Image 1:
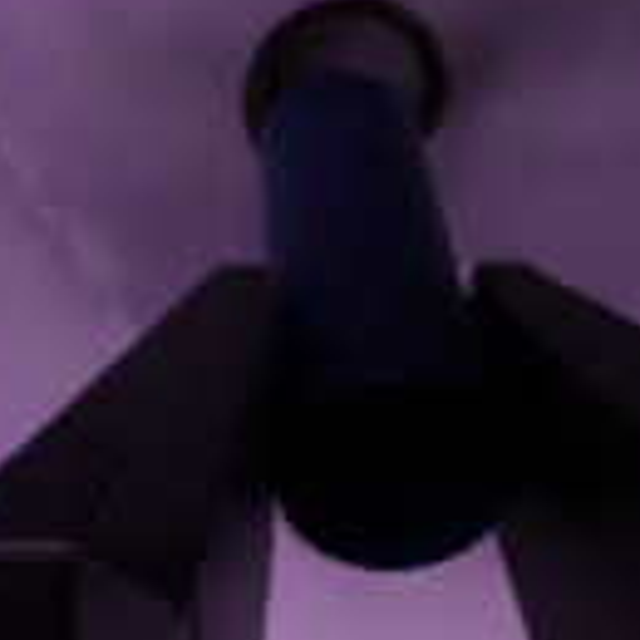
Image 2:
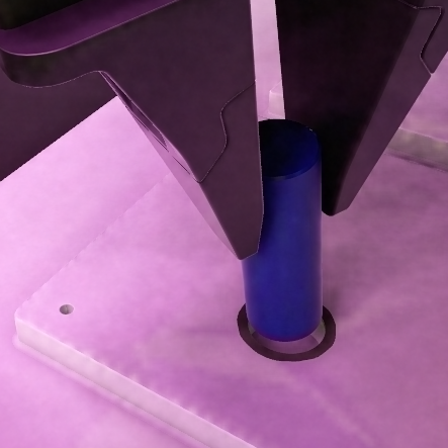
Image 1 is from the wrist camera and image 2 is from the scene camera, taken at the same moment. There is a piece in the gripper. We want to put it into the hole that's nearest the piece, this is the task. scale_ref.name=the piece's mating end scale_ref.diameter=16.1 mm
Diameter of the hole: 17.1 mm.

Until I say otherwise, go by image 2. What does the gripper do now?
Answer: Swing the piece's rear end 5 degrees right and 10 degrees to the far side, pivoting on its leading end. Move the piece 0.8 mm right and 3.2 mm to the far side. Then slide it straight in.
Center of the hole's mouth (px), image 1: [345, 95]
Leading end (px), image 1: [338, 141]
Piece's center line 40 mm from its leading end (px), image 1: [382, 396]
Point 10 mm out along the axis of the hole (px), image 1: [371, 131]
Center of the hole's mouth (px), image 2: [286, 325]
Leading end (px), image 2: [284, 312]
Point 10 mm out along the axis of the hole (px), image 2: [289, 292]
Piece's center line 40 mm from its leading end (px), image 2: [277, 183]
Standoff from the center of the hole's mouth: 7.1 mm
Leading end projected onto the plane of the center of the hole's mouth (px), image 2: [281, 334]
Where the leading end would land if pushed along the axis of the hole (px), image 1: [321, 116]
